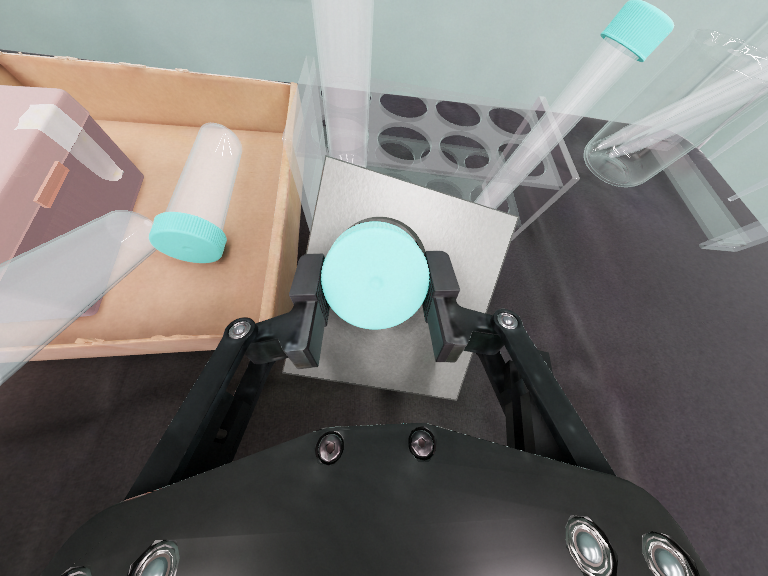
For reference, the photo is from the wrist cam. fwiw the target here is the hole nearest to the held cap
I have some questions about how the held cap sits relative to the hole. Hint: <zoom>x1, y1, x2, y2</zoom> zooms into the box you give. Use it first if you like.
<zoom>260, 170, 470, 380</zoom>
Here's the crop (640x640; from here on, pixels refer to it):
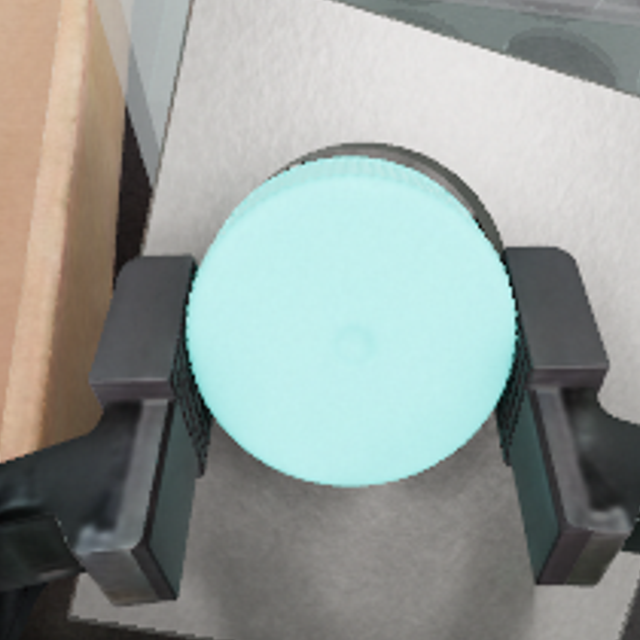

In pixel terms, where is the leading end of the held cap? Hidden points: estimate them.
[351, 310]

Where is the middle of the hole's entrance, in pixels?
[367, 294]

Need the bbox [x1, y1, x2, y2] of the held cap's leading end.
[202, 157, 498, 441]

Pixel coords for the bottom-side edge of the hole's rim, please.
[367, 436]

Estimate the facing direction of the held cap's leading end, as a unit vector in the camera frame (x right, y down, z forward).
[-0.05, -0.35, 0.93]

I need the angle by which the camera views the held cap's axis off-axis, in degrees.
17 degrees

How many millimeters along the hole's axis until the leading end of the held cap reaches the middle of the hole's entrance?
Hard to tell from nearly end-on: probably 10 to 21 mm. A look from the side would help.

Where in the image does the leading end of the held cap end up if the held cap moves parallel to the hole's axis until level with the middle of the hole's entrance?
[344, 299]

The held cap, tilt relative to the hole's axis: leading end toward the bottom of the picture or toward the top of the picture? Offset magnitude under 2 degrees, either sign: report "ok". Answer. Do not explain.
up

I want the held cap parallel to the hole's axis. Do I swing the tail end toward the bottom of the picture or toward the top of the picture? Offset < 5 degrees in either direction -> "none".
up

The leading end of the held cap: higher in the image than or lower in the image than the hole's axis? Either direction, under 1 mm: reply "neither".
neither

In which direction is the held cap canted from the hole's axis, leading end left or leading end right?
right

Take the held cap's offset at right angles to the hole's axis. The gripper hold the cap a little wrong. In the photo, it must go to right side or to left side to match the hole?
Right side

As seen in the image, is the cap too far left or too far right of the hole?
Too far left
